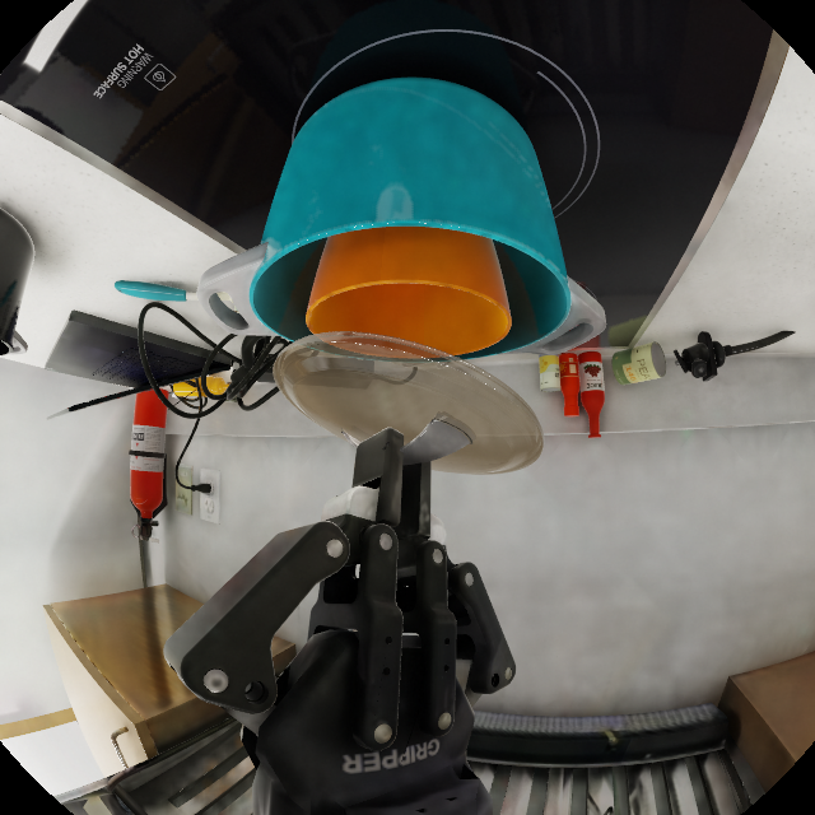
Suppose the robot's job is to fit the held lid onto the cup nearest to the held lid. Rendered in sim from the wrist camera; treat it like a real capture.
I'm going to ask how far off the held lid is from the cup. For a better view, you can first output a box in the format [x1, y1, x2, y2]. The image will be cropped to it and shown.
[140, 110, 610, 580]
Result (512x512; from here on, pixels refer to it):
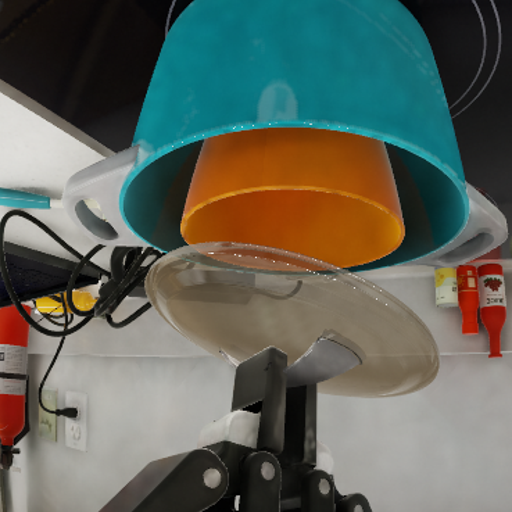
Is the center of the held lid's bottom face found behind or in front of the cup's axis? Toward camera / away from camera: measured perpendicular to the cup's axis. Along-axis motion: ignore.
Behind
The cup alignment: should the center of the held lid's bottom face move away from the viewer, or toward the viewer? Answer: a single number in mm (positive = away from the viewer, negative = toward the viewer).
-18
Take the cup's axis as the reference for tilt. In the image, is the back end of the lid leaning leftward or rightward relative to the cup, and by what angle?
Leftward, 15°
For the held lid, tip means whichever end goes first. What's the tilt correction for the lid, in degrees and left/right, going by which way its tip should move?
15° left
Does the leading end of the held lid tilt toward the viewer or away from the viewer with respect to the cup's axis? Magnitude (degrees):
15° away
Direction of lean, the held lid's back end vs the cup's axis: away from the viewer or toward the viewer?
Toward
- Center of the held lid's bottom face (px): (289, 333)
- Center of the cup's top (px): (292, 240)
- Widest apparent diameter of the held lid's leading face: 296 px
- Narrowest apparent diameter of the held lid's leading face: 120 px
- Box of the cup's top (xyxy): [179, 187, 405, 271]
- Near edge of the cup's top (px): (293, 187)
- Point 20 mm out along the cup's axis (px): (291, 295)
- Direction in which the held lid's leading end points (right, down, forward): [0.28, -0.88, 0.39]
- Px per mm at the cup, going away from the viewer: 1.0
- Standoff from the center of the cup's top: 30 mm
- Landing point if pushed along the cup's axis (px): (291, 256)
